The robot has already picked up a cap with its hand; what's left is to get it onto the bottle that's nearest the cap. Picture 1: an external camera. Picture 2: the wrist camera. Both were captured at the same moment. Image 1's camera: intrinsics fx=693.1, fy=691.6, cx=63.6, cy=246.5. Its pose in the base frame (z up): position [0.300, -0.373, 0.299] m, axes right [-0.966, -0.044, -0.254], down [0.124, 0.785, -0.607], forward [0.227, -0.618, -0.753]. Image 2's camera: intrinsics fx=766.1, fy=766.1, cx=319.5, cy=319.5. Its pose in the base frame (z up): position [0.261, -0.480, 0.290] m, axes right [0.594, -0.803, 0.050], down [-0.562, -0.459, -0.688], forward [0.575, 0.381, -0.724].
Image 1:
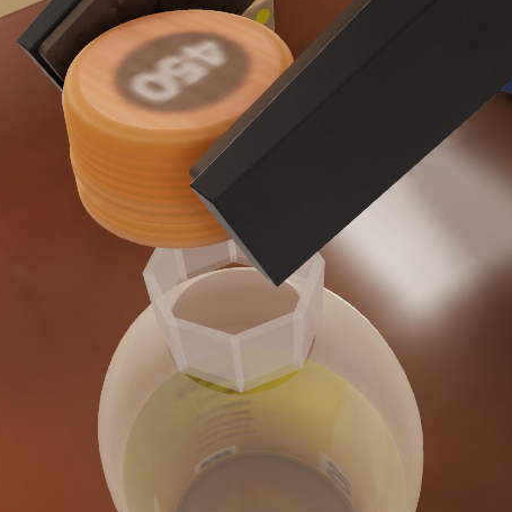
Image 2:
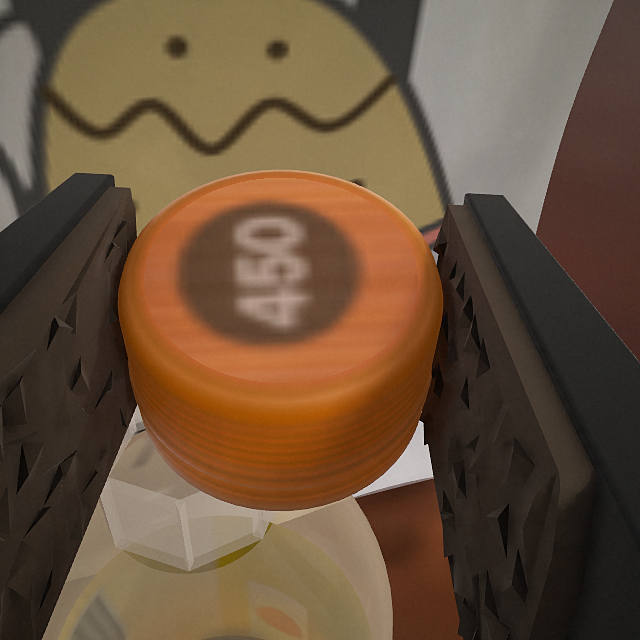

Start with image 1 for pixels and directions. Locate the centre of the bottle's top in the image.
[230, 266]

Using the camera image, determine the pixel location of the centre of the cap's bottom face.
[181, 171]

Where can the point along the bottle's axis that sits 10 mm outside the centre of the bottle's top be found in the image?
[225, 225]

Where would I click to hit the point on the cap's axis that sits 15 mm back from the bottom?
[176, 90]

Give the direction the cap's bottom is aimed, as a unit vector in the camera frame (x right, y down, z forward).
[0.17, 0.65, 0.74]

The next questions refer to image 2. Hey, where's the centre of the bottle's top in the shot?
[183, 415]

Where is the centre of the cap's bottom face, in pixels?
[282, 380]

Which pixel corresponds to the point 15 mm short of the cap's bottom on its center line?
[282, 295]

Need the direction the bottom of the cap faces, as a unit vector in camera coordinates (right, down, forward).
[-0.04, 0.62, 0.79]

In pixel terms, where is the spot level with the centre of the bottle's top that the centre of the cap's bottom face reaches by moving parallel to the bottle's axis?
[281, 434]

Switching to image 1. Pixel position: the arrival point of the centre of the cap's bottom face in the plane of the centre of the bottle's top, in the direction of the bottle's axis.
[189, 215]

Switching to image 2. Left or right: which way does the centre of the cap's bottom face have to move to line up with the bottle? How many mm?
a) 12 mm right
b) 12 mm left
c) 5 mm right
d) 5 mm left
b

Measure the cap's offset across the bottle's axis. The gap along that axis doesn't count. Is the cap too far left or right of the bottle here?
right

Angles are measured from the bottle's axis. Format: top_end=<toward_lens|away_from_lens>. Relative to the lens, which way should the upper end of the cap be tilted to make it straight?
top_end=away_from_lens

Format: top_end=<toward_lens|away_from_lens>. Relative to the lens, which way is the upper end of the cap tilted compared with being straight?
top_end=toward_lens

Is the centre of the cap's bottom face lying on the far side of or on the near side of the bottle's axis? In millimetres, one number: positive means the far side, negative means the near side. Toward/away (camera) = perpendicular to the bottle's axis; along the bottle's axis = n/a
-4

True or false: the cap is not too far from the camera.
True

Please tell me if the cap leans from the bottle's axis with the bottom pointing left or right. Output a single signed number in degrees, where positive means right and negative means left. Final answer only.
1

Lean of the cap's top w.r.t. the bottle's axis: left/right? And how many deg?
left, 1°

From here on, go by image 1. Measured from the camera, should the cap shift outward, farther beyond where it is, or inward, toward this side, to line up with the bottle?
Inward

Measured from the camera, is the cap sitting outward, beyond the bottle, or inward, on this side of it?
Outward
